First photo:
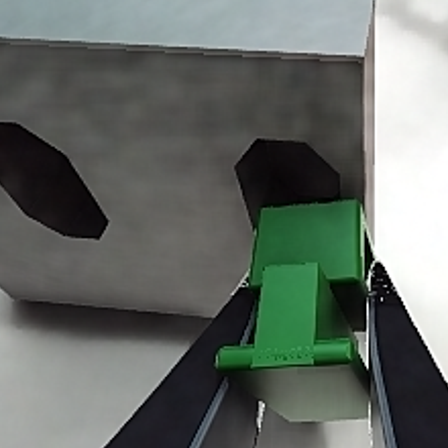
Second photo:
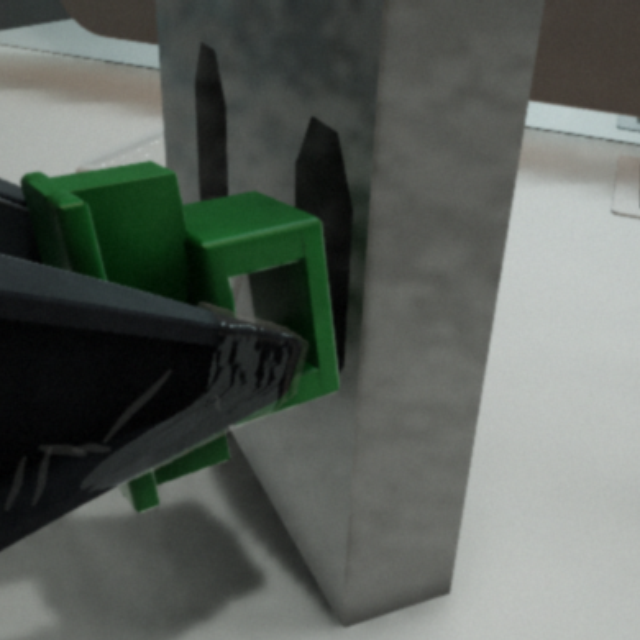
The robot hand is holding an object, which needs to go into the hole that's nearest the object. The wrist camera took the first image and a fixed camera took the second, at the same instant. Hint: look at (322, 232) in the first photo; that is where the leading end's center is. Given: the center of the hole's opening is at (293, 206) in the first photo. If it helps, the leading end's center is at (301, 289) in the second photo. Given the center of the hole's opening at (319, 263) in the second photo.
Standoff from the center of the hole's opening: 6.3 mm
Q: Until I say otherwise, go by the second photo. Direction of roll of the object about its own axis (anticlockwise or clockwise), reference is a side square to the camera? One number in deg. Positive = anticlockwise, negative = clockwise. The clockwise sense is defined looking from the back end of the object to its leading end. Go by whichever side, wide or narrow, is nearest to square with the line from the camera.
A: -22
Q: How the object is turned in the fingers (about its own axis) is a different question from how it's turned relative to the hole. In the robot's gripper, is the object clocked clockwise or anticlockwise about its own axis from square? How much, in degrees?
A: 8° anticlockwise
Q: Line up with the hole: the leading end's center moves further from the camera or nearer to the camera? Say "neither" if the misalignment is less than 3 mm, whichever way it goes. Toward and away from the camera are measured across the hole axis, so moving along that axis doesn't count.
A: Further
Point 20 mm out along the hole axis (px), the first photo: (273, 283)
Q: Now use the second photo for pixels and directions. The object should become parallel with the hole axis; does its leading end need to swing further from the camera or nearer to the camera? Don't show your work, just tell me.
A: Nearer
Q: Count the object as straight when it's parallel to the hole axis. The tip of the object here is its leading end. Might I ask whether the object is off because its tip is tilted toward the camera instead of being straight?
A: No
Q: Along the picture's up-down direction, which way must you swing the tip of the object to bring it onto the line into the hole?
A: Downward
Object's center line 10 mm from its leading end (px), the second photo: (241, 305)
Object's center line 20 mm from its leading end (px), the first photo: (317, 321)
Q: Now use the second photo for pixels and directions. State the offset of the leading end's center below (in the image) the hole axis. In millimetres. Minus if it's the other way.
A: +3.8
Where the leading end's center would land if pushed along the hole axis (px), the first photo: (326, 209)
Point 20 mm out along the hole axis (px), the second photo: (199, 276)
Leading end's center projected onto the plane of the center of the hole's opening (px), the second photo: (338, 285)
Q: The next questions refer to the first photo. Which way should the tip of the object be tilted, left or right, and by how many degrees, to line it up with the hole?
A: Right, 7 degrees
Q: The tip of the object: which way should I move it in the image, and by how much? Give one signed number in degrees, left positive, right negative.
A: -7°
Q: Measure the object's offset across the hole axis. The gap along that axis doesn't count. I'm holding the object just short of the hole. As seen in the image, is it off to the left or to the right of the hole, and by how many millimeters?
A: To the right, 8.0 mm
